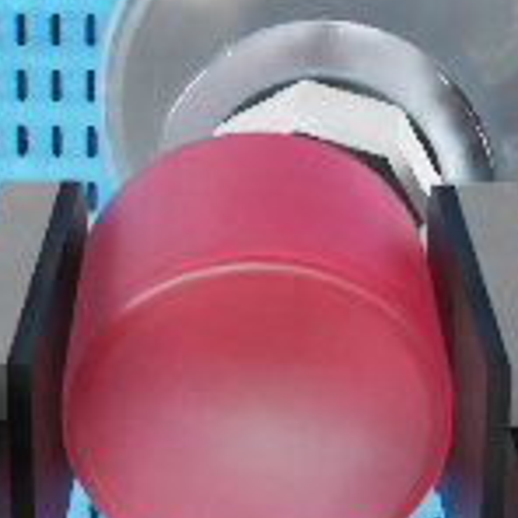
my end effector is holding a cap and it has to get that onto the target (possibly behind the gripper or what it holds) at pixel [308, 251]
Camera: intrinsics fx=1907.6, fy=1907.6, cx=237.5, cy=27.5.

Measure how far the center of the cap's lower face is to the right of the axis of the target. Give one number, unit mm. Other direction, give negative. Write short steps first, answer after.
Leading end at (253, 290), target at (308, 251)
Gap along the axis ≈ 4.4 mm
Pushed straight on, it lands at (257, 276)
Its miss has a component of 42.6 px left
Scale that way ≈ 11.6 px/mm
Offset = 42.6 / 11.6 = 3.7 mm
Answer: -3.7

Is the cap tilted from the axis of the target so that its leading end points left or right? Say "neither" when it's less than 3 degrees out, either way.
left

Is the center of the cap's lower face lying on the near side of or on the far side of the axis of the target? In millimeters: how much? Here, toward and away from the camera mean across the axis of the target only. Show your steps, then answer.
Leading end at (253, 290), target at (308, 251)
Gap along the axis ≈ 4.4 mm
Pushed straight on, it lands at (257, 276)
Its miss has a component of 37.5 px to the far side
Scale that way ≈ 11.24 px/mm
Offset = 37.5 / 11.24 = 3.3 mm
Answer: 3.3 mm to the far side

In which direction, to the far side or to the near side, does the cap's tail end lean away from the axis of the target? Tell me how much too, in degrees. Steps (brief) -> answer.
If it were straight, the cap would be seen about 16° from end-on
It's seen about 29° from end-on
Its tail end leans 29 - 16 = 13° to the far side, so its leading end points to the near side
Answer: 13 degrees to the far side
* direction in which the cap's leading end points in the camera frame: [-0.01, -0.37, 0.93]
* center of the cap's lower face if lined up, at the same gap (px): (305, 264)
